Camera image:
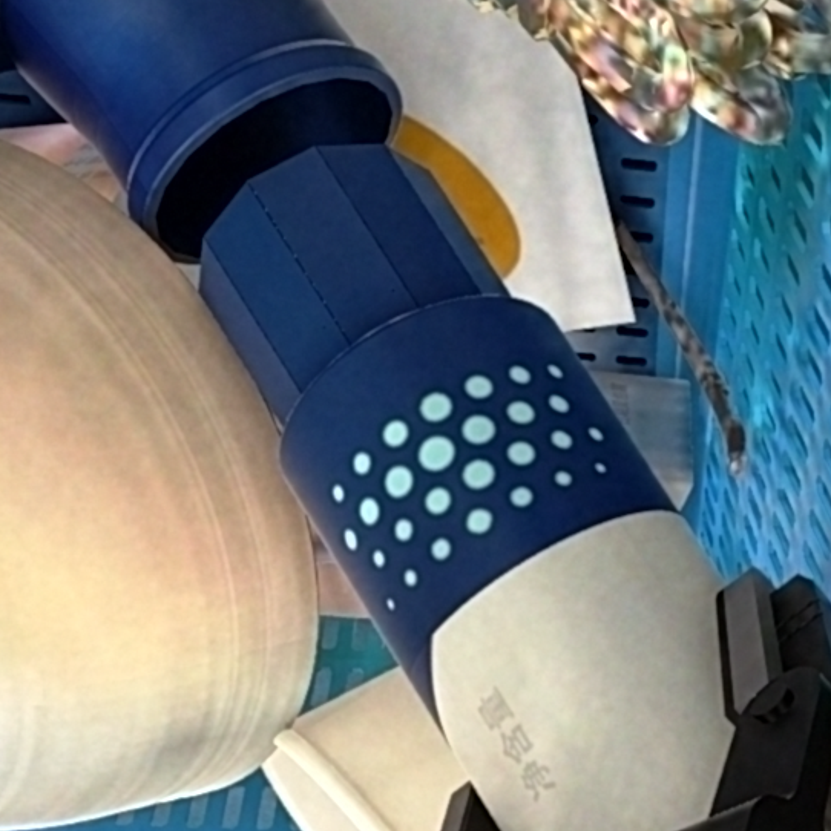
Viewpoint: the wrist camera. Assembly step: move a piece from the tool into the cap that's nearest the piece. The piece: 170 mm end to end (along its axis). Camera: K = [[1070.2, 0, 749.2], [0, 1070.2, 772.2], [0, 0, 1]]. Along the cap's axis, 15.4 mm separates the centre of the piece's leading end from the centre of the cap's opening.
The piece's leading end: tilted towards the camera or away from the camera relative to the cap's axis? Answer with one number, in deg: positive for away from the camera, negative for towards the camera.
16.8
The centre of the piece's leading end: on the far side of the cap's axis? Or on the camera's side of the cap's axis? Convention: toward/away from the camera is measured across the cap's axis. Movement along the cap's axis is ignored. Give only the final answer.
camera's side
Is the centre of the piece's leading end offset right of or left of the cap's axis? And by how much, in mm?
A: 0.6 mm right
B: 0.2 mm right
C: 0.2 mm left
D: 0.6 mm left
D
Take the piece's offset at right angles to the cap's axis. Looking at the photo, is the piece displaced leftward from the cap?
Yes
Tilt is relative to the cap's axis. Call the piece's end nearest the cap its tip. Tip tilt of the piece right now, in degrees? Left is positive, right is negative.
-2.3°
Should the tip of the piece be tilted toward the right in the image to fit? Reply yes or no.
no
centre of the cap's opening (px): (278, 174)
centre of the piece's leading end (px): (326, 250)
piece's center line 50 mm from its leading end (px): (489, 507)
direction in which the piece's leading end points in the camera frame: [-0.54, -0.84, 0.07]
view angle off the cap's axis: 67.3°
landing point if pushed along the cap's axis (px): (264, 161)
